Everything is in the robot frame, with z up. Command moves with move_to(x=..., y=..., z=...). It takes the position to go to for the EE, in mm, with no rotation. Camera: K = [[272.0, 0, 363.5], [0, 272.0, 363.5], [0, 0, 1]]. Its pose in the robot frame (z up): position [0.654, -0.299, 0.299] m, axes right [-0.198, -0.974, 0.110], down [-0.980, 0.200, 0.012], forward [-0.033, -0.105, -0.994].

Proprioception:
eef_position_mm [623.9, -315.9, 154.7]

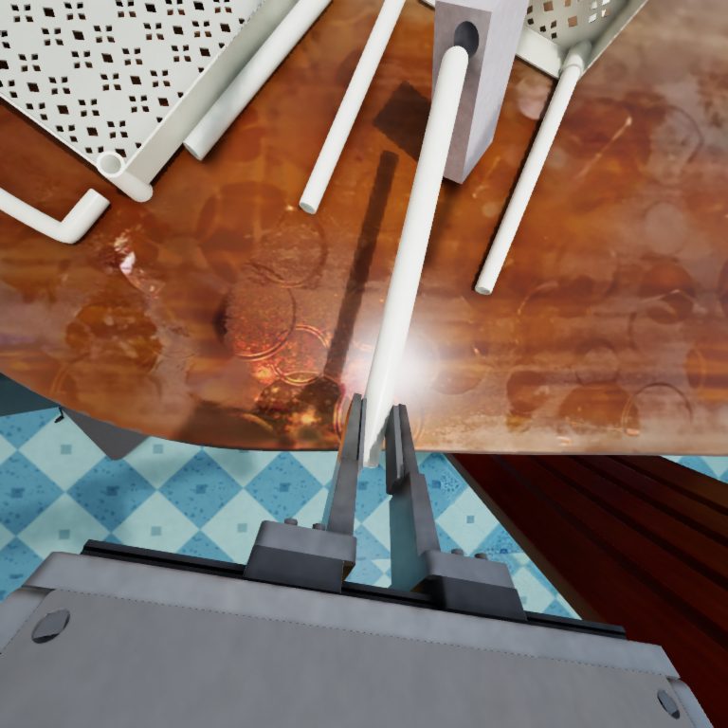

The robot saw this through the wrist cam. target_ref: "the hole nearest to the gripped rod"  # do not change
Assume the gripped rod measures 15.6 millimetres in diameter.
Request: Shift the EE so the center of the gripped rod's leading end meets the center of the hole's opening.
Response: move_to(x=630.7, y=-322.2, z=159.2)
